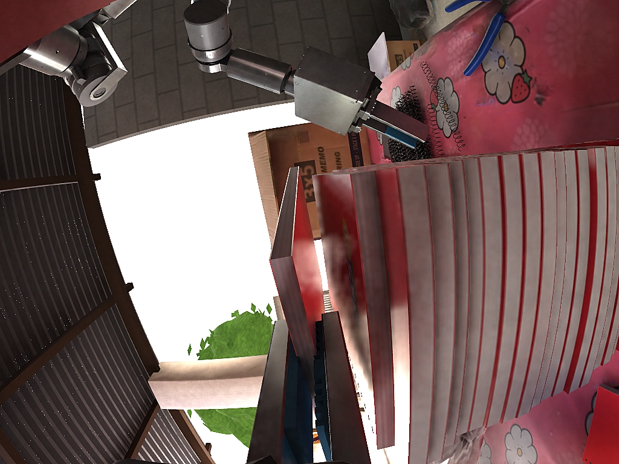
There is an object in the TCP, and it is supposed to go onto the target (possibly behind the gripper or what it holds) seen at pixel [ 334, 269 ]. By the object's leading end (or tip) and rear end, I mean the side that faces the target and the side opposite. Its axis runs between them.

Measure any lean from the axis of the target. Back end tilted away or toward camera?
away
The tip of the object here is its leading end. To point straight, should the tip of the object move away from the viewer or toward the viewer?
away
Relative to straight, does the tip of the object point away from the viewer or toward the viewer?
toward
